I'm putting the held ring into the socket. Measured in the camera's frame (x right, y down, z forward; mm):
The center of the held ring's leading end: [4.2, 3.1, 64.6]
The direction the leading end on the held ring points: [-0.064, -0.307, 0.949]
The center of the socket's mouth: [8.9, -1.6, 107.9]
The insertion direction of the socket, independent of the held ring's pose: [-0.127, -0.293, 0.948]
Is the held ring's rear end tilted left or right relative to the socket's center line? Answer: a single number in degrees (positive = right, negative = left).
-4
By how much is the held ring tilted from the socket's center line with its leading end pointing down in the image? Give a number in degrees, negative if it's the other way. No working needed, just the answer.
-1
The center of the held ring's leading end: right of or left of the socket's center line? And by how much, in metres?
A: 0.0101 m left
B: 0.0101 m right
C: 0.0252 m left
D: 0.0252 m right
A
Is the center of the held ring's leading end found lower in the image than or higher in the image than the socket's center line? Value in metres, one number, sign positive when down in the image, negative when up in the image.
-0.0083
